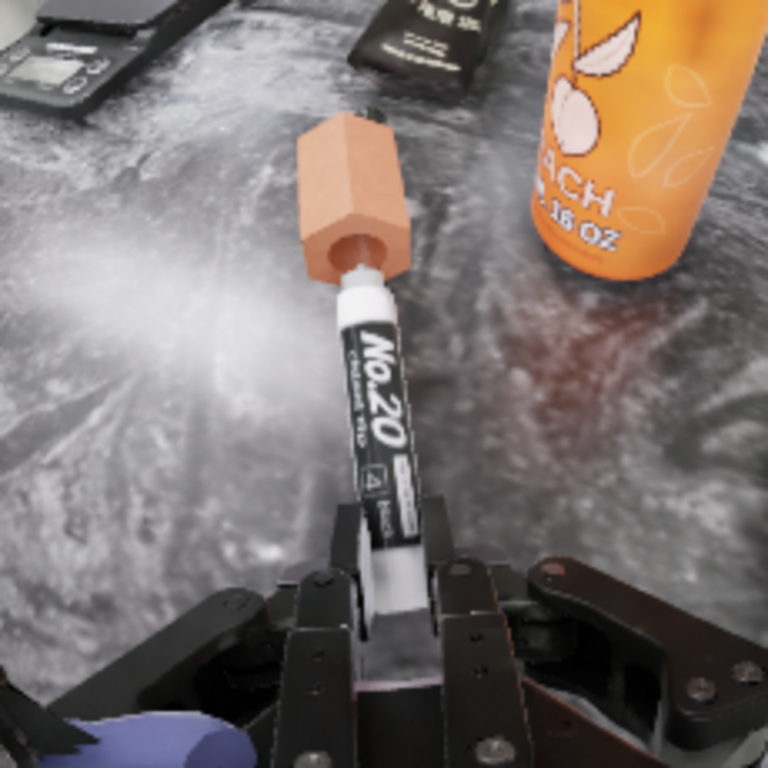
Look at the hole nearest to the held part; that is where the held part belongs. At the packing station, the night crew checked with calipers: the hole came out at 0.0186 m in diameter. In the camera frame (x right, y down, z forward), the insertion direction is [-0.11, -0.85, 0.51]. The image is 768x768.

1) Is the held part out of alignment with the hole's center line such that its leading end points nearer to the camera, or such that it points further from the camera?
Nearer
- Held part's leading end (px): (360, 264)
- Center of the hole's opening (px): (357, 254)
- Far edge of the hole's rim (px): (359, 273)
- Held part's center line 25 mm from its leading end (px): (370, 342)
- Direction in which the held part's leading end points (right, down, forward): [-0.12, -0.97, 0.22]
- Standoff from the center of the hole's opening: 3.5 mm
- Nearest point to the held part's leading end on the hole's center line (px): (358, 262)
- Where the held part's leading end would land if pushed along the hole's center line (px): (359, 255)
